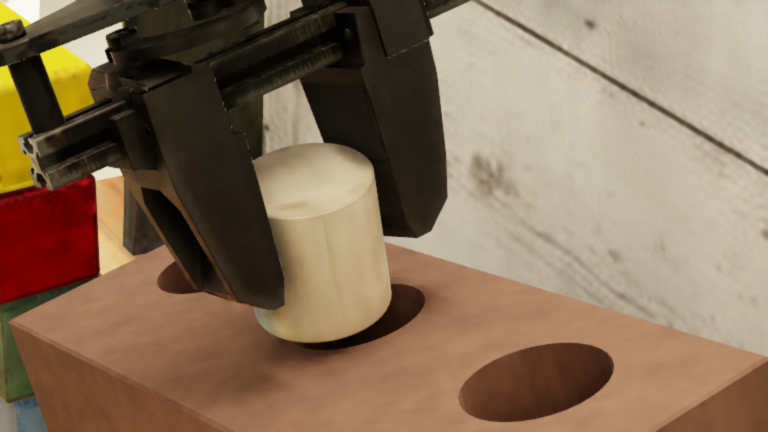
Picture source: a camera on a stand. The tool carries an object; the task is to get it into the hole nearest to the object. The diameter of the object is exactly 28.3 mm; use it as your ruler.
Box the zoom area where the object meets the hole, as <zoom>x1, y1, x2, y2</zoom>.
<zoom>160, 142, 450, 432</zoom>
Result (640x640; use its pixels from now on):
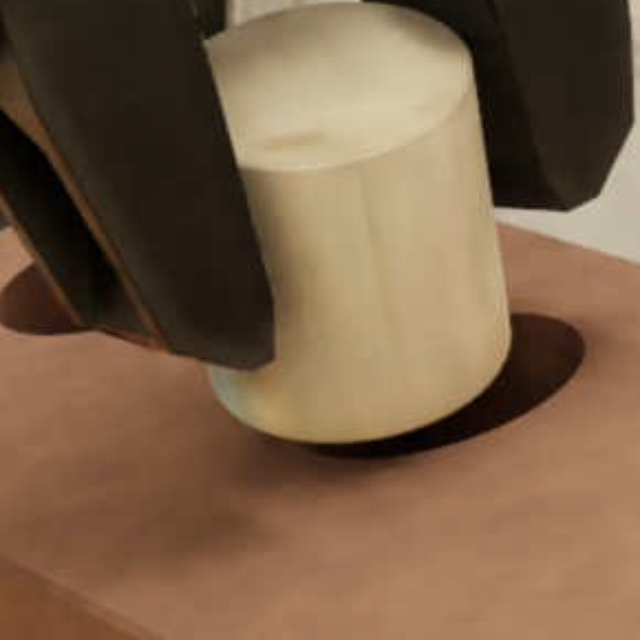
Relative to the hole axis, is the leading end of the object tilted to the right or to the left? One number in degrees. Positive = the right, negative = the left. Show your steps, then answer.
Leading end at (361, 355)
30 mm back along its center line: (315, 82)
If it were straight, that would be at (272, 63)
The difference has a component of 36.0 px to the right
At about 11.08 px/mm, that's 36.0 / 11.08 = 3.2 mm
Its back end leans asin(3.2 / 30) = 6° that way, so its leading end points to the left
Final answer: -6
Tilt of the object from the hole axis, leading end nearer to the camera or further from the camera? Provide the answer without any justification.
Further
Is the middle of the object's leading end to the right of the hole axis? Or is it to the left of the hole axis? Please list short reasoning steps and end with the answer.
Leading end at (361, 355), hole at (435, 383)
Gap along the axis ≈ 5.9 mm
Pushed straight in, it lands at (377, 411)
Its miss has a component of 62.5 px to the left
Scale that way ≈ 10.63 px/mm
Offset = 62.5 / 10.63 = 5.9 mm
Final answer: Left
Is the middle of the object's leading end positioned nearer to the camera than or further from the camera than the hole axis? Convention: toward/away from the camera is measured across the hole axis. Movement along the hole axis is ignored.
Nearer
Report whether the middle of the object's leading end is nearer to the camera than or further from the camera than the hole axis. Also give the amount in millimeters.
Nearer, 2.3 mm
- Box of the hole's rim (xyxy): [286, 313, 584, 458]
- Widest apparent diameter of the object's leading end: 303 px
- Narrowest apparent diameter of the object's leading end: 170 px
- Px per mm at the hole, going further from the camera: 4.1
